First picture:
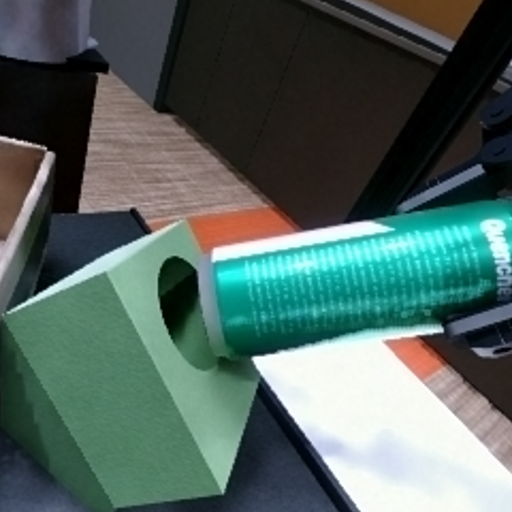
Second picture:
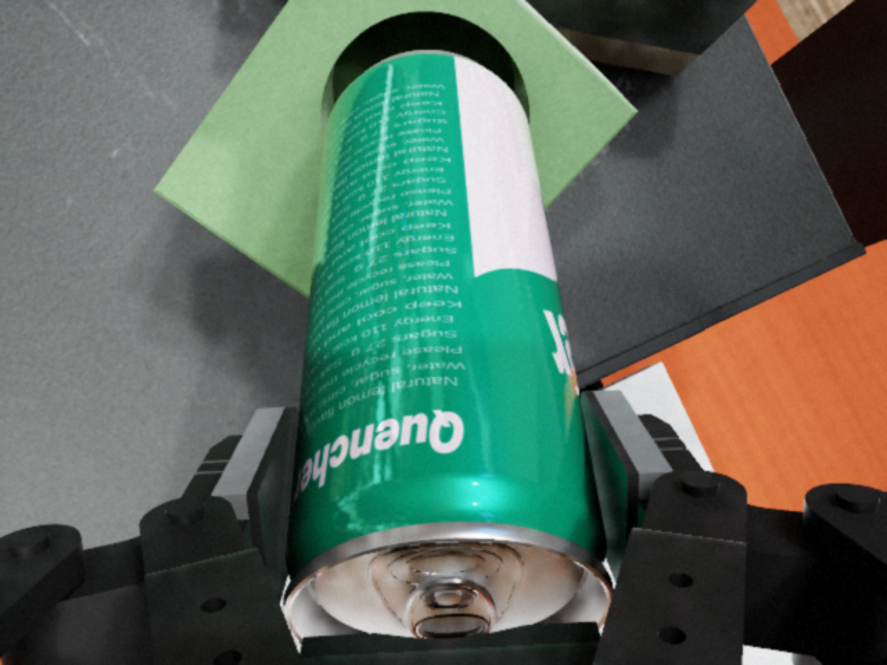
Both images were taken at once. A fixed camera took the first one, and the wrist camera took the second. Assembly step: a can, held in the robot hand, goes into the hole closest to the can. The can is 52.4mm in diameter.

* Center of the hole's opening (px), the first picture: (192, 311)
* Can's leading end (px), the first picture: (207, 305)
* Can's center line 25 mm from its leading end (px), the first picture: (261, 297)
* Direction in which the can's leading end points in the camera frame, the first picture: [-0.97, 0.16, 0.16]
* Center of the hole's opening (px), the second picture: (425, 121)
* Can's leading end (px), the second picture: (427, 129)
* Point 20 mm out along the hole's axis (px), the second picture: (426, 142)
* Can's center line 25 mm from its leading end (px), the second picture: (429, 189)
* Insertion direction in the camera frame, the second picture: [-0.03, -0.48, 0.88]
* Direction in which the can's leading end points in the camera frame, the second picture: [-0.04, -0.74, 0.67]
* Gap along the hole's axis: 0.0085 m
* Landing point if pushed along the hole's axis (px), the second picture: (426, 120)
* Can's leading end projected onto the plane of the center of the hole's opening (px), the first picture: (192, 311)
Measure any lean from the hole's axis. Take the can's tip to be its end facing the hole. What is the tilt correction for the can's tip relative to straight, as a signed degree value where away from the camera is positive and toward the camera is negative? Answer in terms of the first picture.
+16.5°
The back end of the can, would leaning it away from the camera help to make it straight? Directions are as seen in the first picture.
No
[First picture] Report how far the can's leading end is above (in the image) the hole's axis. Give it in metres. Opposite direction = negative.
+0.0004
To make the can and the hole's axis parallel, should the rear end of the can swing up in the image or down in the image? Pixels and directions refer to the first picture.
Up
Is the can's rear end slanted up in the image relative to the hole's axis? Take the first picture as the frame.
No
